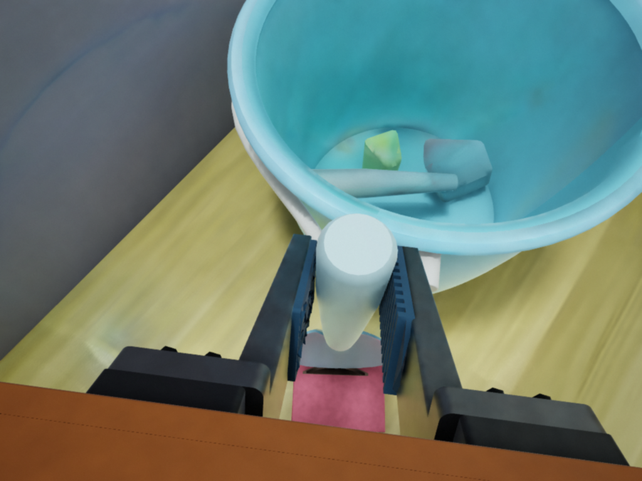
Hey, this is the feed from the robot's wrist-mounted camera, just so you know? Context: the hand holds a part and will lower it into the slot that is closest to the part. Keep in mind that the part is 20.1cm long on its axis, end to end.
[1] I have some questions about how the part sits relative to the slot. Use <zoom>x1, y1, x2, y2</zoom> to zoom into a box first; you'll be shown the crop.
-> <zoom>270, 300, 390, 420</zoom>
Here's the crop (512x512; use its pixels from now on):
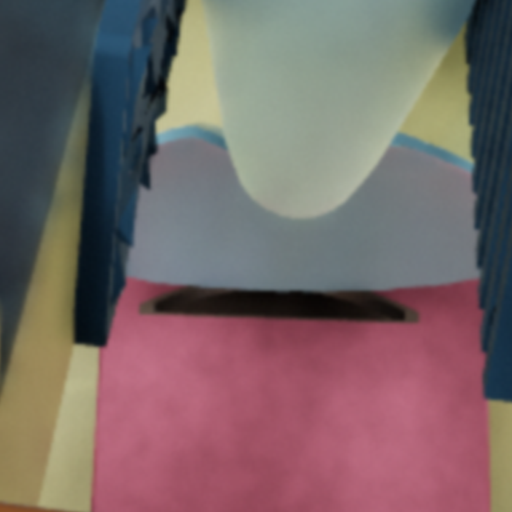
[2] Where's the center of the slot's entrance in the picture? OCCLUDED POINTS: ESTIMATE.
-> [279, 296]
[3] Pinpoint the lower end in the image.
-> [266, 286]
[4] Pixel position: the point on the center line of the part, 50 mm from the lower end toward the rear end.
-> [278, 213]
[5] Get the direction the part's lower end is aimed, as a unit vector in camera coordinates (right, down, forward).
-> [-0.01, 0.45, 0.90]
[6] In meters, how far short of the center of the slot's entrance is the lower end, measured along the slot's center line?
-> Hard to tell when looking along the axis: about 0.0000 to 0.0270 m. A look from the side would settle it.
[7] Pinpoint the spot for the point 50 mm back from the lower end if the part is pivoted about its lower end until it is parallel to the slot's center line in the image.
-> [271, 243]
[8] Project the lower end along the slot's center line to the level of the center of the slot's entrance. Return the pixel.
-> [265, 293]
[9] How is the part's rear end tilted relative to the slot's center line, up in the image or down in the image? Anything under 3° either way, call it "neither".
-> up
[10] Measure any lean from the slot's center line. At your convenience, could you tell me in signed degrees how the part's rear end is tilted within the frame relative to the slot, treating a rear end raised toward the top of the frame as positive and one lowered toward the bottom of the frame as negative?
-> +4.6°
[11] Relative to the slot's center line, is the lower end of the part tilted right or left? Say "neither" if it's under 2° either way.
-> neither
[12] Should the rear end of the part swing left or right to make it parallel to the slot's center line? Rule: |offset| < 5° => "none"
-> none
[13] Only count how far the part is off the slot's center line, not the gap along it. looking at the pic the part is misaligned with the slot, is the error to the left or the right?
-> to the left
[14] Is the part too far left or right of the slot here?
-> left
